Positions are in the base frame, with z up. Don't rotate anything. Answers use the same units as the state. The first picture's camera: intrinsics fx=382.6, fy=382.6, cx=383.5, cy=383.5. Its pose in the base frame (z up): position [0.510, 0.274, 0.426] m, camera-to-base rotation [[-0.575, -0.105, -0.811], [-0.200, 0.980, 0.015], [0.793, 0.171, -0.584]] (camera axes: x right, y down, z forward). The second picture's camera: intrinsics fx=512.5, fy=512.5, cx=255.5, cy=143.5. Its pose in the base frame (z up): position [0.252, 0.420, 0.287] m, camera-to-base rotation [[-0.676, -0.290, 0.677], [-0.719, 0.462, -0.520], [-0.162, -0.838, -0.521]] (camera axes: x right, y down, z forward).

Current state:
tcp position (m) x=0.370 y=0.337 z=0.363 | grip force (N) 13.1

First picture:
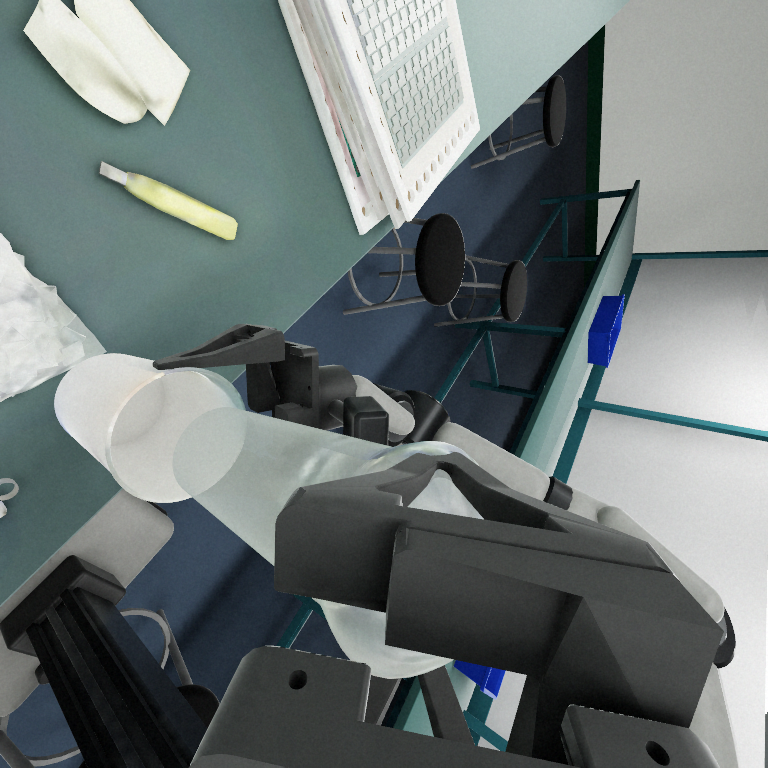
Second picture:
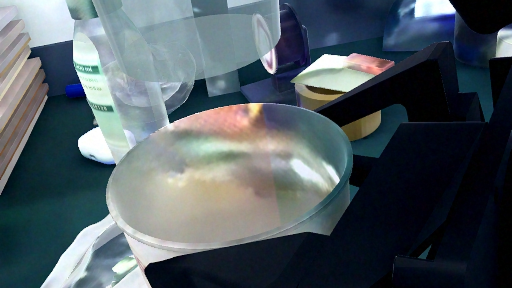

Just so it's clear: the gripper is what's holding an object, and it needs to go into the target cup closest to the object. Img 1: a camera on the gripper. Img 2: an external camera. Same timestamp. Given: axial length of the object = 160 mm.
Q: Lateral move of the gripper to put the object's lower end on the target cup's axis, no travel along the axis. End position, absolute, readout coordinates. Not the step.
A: x=0.367 y=0.338 z=0.363
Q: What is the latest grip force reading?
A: 13.1 N
